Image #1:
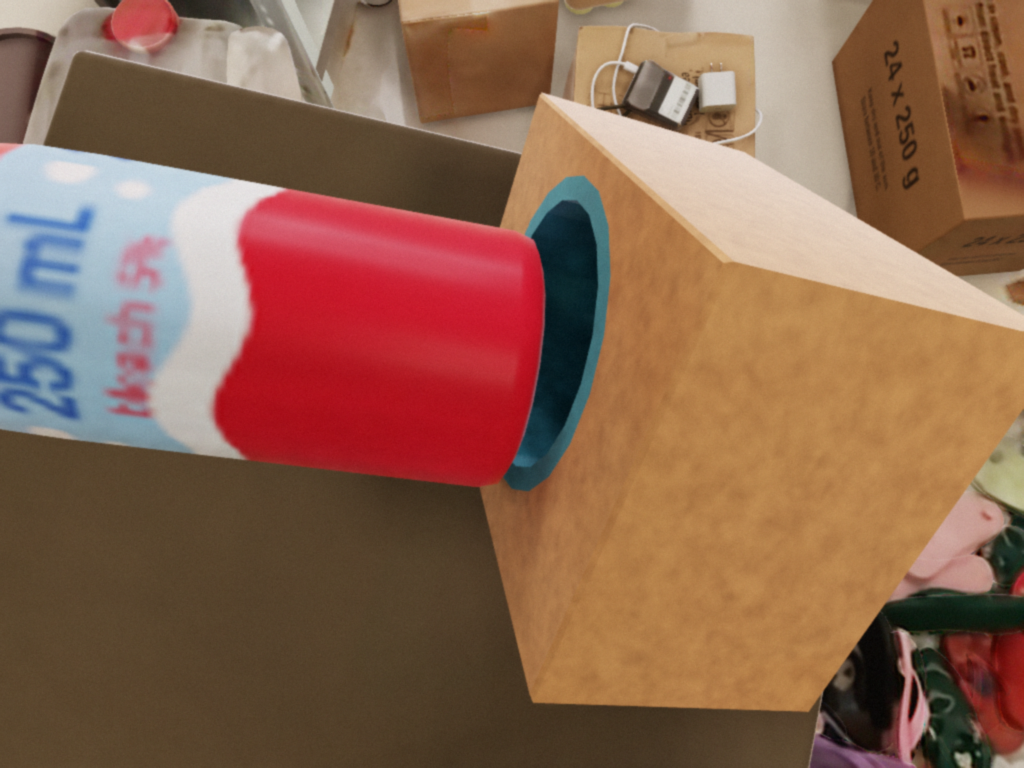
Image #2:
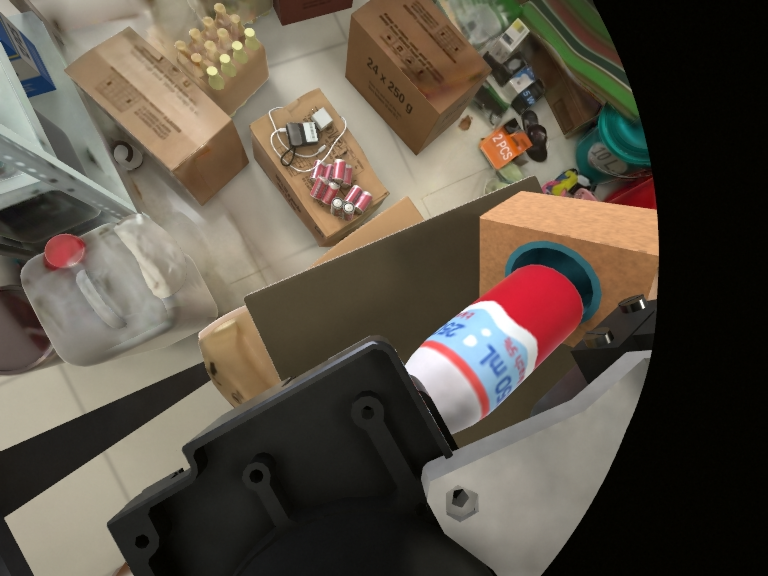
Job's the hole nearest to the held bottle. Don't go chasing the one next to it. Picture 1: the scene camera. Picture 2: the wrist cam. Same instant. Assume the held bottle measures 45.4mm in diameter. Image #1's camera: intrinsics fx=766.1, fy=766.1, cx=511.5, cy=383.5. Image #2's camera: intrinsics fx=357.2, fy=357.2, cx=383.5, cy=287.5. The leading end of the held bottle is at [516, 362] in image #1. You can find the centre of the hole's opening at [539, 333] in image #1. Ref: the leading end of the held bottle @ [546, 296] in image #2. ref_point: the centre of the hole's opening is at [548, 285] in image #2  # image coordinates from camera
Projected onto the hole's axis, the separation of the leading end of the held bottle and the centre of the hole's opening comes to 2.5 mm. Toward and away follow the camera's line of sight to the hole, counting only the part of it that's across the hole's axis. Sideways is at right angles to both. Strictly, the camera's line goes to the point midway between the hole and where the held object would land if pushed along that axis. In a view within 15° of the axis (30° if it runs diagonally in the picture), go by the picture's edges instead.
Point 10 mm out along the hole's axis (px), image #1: [485, 323]
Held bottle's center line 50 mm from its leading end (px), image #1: [225, 319]
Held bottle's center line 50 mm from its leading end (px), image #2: [491, 344]
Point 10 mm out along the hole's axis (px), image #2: [540, 293]
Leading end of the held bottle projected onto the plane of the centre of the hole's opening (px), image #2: [548, 294]
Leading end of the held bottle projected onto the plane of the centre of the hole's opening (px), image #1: [529, 365]

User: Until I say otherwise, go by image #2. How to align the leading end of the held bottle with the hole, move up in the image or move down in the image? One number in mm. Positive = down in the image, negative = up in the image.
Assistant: -3.7

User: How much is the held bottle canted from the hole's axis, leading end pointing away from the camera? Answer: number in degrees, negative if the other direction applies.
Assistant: -6.4

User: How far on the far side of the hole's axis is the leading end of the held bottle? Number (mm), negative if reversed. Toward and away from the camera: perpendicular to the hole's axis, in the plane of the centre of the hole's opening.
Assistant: +4.9

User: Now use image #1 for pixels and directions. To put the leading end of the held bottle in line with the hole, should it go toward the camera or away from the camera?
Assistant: Toward

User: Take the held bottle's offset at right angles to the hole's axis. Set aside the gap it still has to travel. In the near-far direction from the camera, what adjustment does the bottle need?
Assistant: Move it nearer the camera.
